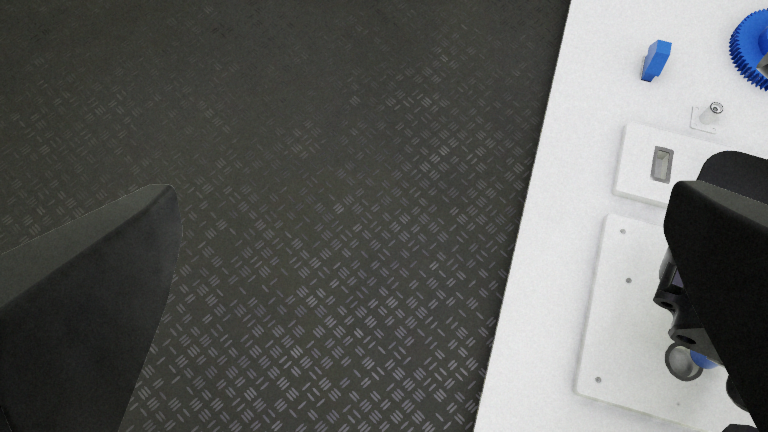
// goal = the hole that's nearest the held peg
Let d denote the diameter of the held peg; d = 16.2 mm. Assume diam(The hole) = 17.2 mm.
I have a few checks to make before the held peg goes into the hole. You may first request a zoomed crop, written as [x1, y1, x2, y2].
[620, 300, 720, 400]
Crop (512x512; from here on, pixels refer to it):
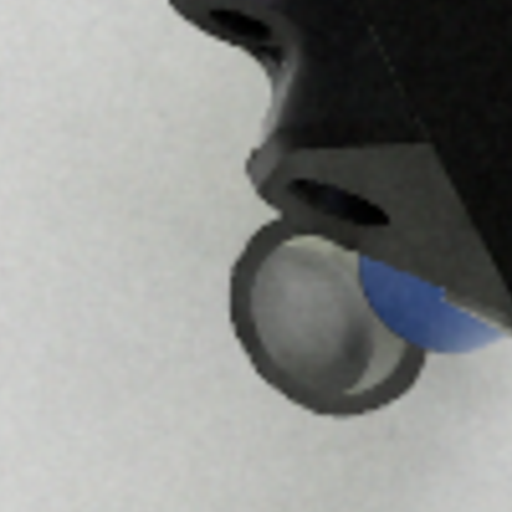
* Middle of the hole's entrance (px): (330, 313)
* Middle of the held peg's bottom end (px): (438, 277)
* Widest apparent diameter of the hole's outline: 171 px
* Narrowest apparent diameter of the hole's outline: 145 px
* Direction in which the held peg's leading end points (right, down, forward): [0.16, 0.37, 0.92]
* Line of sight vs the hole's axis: 26 degrees
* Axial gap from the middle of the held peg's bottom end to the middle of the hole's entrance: 9.1 mm
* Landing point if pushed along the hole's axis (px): (398, 289)
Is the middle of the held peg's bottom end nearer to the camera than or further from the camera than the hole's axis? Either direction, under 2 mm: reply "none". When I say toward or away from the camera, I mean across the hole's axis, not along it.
Further
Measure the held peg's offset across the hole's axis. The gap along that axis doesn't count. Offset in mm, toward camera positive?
-8.3 mm
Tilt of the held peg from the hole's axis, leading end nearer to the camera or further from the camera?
Further
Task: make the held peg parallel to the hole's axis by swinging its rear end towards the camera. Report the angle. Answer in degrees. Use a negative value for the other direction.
-9
